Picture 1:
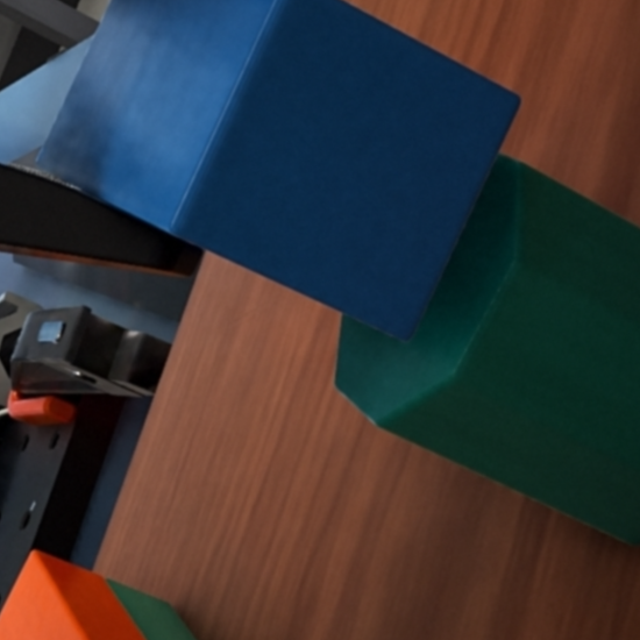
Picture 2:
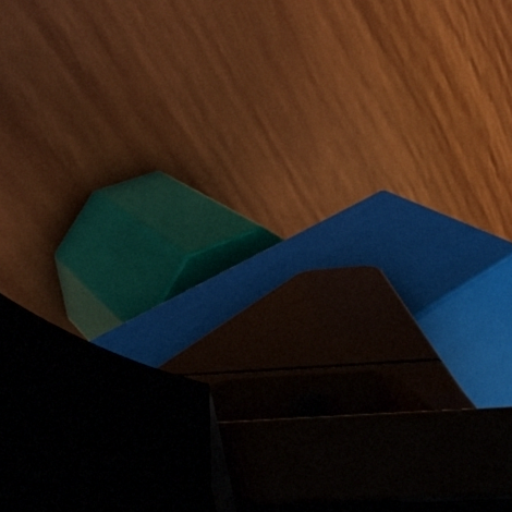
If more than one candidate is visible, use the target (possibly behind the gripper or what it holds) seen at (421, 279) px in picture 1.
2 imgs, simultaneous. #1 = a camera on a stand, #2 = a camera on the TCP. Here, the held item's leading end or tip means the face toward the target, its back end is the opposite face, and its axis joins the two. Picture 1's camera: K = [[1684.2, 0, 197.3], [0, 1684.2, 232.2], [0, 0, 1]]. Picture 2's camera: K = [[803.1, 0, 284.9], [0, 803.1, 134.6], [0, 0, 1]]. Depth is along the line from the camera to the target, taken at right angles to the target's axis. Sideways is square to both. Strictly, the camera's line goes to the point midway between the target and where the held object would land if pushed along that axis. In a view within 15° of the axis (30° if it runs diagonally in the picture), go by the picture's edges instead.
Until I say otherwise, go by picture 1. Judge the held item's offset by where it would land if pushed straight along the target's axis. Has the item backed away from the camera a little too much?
Yes
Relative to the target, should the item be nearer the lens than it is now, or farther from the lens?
Nearer
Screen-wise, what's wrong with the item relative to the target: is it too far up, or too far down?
It's too far up on the screen.
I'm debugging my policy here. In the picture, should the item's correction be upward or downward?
Downward
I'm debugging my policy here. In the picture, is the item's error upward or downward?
Upward
